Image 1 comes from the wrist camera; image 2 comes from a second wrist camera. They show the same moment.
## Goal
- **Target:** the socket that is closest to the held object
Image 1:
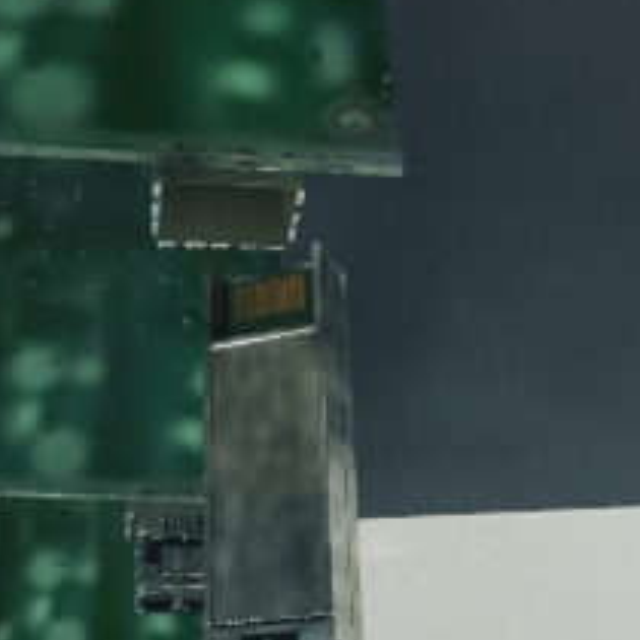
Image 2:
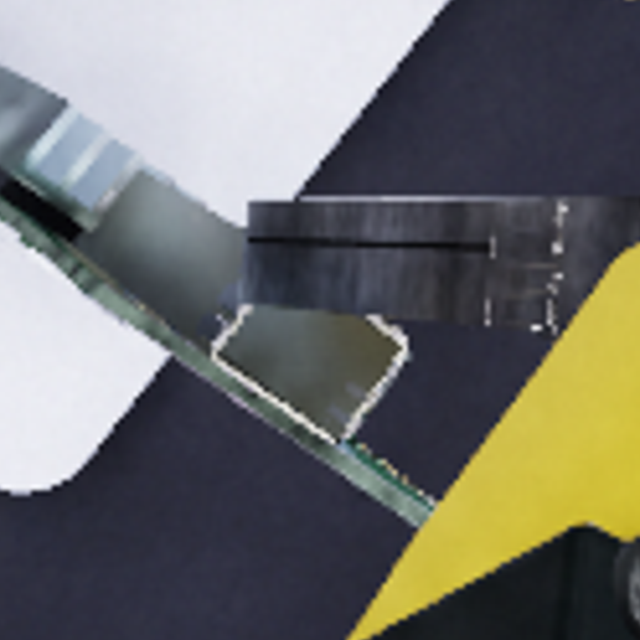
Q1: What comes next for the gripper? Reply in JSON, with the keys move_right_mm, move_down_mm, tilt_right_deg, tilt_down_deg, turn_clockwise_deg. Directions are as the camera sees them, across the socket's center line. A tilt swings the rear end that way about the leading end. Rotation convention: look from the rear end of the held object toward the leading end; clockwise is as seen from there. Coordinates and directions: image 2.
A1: {"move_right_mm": 0.4, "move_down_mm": 8.6, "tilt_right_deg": -7, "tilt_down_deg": 9, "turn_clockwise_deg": 30}
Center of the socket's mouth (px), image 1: (226, 214)
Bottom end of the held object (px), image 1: (274, 264)
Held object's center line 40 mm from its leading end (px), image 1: (283, 633)
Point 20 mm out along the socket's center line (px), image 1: (229, 374)
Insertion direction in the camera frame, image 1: [-0.02, -0.84, 0.55]
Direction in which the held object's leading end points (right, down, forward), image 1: [-0.01, -0.93, 0.38]
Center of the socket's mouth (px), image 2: (312, 351)
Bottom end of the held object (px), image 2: (313, 255)
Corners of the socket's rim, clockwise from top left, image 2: (288, 258), (406, 346), (336, 443), (213, 356)
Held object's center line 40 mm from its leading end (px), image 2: (578, 266)
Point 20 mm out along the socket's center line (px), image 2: (402, 413)
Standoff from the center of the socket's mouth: 1.3 mm
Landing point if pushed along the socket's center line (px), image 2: (308, 252)
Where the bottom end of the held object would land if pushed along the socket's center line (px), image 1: (273, 255)
